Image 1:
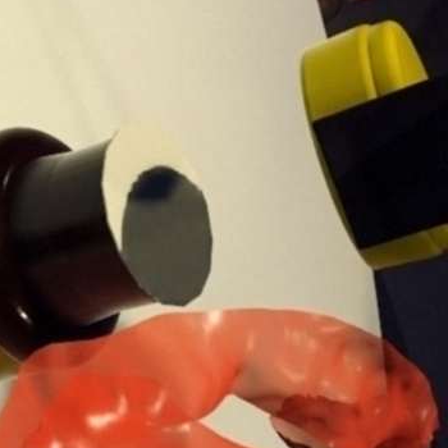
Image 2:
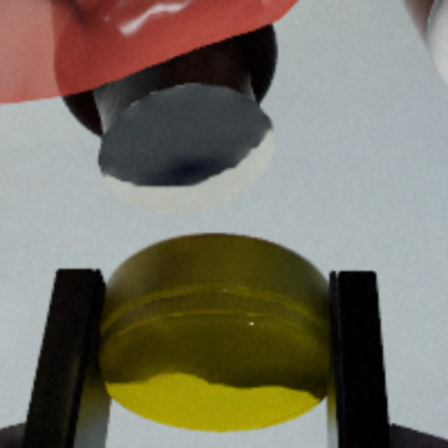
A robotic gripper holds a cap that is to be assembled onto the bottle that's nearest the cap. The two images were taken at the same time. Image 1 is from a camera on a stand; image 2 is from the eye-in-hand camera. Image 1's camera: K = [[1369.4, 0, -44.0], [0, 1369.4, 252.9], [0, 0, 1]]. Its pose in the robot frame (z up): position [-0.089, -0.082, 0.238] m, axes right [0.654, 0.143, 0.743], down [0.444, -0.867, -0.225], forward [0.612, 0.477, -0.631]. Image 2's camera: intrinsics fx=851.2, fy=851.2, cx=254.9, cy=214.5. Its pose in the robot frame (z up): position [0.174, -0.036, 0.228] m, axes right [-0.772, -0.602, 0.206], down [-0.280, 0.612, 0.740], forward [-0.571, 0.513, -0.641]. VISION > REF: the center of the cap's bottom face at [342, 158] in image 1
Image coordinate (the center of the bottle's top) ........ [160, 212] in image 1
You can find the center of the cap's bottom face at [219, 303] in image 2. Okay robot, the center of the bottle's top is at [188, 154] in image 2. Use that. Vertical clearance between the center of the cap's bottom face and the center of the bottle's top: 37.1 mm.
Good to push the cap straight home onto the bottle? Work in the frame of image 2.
No. Tilt the cap's back end 12° right, pivoting on its leading end. Then push it straight on.
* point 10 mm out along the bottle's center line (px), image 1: [206, 199]
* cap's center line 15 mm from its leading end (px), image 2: [216, 380]
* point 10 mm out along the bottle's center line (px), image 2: [196, 190]
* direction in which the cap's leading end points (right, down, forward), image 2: [0.01, -0.77, 0.64]
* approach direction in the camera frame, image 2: [-0.21, -0.74, 0.64]
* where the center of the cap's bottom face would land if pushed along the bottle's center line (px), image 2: [186, 155]
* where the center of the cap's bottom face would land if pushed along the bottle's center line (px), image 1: [161, 211]
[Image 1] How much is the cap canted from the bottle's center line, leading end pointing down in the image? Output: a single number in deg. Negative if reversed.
1
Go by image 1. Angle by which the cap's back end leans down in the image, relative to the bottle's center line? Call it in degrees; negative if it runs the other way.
-1
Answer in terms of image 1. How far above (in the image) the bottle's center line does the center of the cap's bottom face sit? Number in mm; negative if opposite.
0.3
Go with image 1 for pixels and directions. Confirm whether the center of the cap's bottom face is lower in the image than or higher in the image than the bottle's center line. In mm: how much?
higher, 0.3 mm
